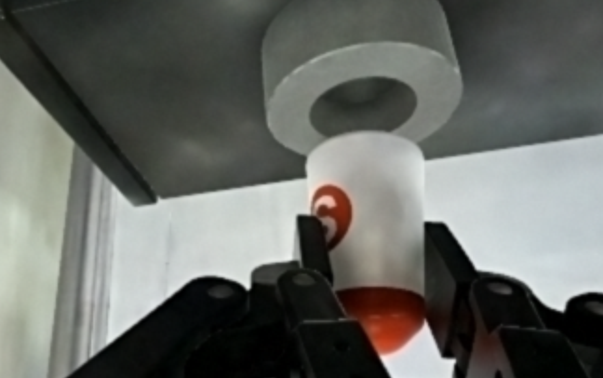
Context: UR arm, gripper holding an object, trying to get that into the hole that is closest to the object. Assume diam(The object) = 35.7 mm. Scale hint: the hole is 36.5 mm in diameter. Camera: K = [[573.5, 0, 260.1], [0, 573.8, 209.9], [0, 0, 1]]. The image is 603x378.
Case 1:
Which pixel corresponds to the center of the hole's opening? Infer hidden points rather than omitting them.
[362, 111]
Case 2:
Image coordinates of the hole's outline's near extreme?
[357, 78]
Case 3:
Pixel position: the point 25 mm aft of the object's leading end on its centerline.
[367, 233]
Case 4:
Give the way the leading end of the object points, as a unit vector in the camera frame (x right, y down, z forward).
[0.03, -0.90, 0.43]
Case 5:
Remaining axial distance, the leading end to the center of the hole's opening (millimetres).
24 mm
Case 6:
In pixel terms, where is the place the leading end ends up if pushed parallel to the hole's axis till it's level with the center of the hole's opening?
[354, 97]
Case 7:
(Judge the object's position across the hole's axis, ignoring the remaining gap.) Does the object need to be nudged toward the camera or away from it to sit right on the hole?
Away from it
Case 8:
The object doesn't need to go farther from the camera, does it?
Yes, it does.
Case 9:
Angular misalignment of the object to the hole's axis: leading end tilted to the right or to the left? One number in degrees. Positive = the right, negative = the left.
5
